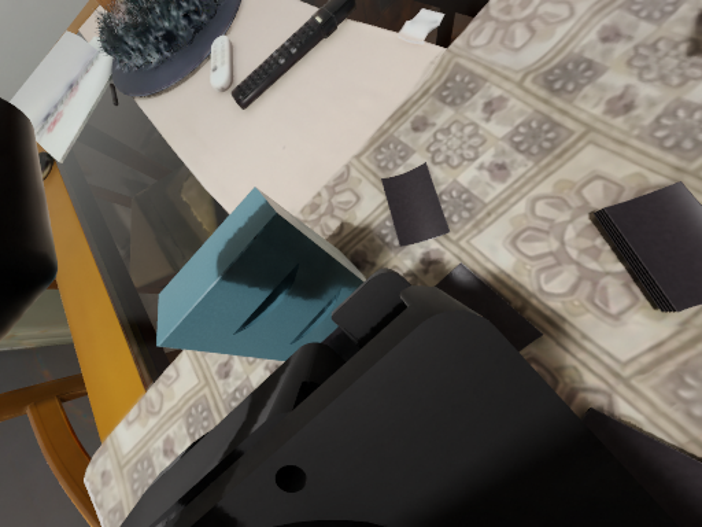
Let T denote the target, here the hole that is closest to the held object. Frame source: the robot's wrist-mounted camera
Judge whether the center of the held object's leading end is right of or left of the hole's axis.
Right

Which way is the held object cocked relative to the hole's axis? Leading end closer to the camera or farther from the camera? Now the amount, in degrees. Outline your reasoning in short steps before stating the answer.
If it were straight, the held object would be seen about 59° from end-on
It's seen about 66° from end-on
Its back end leans 66 - 59 = 7° farther from the camera, so its leading end points closer to the camera
=> Closer, 7°

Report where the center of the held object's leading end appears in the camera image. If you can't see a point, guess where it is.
[337, 324]

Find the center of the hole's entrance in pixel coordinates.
[318, 319]

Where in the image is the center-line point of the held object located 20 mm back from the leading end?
[355, 349]

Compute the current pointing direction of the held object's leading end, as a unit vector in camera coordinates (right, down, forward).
[-0.60, -0.59, 0.55]

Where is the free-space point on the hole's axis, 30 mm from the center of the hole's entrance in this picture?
[340, 353]

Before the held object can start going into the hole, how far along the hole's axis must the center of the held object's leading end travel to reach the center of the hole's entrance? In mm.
13.2 mm

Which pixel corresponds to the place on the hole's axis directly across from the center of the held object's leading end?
[327, 333]

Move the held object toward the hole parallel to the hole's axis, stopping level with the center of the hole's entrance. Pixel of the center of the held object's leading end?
[327, 311]
